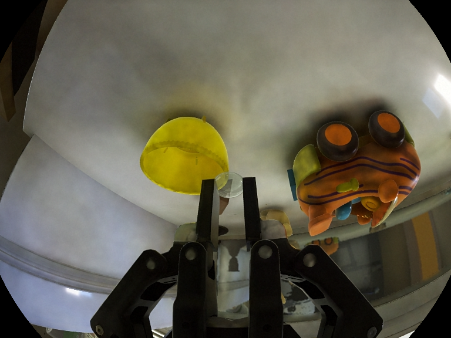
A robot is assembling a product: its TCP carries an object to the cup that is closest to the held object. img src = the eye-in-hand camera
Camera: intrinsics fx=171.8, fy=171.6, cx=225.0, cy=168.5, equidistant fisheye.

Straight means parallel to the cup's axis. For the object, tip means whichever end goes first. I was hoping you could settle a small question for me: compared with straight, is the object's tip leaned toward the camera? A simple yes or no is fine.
No
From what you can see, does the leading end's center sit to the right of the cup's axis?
Yes
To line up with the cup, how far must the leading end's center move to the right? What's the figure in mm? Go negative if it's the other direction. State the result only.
-29.0
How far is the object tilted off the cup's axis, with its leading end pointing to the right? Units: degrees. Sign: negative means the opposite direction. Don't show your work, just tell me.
+2
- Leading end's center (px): (229, 182)
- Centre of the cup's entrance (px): (182, 175)
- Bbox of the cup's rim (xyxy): [143, 147, 224, 193]
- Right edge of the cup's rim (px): (224, 180)
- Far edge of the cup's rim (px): (184, 193)
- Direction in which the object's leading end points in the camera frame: [0.03, -0.64, 0.77]
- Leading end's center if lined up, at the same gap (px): (181, 180)
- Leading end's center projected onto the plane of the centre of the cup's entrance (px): (229, 177)
